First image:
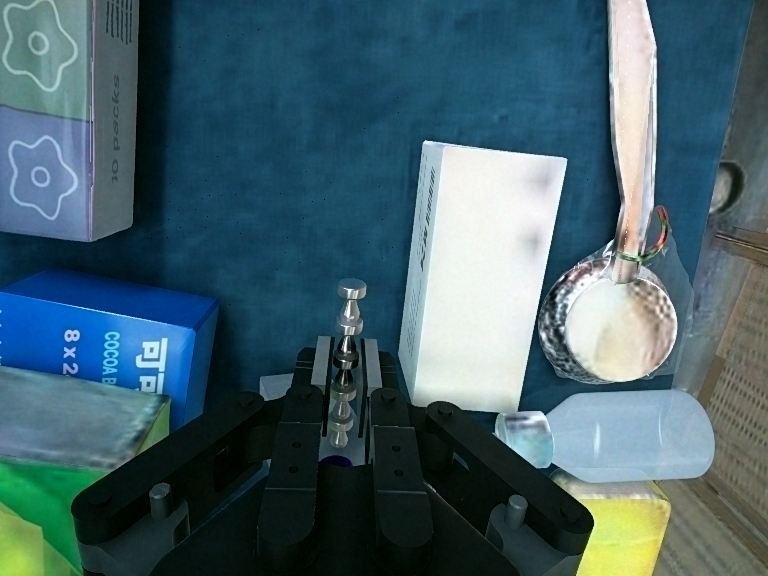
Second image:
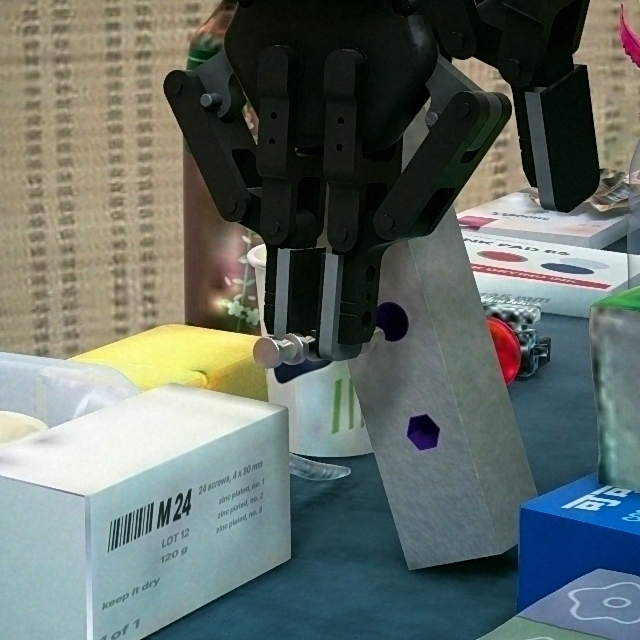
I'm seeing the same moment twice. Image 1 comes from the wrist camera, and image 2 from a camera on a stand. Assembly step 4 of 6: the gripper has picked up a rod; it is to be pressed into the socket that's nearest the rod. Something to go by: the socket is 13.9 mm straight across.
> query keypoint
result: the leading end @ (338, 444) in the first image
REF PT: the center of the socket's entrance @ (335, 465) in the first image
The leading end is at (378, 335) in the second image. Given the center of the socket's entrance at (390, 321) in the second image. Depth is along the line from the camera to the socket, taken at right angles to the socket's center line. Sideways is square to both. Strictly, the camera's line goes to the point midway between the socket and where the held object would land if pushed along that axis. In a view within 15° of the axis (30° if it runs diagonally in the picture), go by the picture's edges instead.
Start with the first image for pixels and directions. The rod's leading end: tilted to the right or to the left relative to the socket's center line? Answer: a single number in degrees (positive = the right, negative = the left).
-1
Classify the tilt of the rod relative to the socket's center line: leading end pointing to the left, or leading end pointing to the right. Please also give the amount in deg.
Left, 1°
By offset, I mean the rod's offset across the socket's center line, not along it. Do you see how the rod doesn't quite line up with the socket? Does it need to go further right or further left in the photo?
It needs to go further left.
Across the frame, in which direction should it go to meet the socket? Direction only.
left
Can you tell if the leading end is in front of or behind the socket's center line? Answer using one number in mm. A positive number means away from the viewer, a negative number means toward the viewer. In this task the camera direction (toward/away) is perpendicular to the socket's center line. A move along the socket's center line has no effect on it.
3.7
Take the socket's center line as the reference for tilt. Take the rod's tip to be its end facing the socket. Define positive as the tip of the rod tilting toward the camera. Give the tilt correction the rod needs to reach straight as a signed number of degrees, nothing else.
8
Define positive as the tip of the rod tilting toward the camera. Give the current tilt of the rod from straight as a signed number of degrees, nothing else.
-8
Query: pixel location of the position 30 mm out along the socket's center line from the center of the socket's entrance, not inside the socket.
(339, 404)
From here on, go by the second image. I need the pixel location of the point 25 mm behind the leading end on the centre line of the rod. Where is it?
(344, 341)
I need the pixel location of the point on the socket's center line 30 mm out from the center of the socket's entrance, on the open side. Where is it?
(351, 338)
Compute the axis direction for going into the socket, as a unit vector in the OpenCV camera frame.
[0.50, -0.20, 0.84]
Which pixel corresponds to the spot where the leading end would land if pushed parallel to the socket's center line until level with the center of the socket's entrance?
(389, 331)
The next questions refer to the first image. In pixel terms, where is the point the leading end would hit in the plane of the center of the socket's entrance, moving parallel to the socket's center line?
(337, 460)
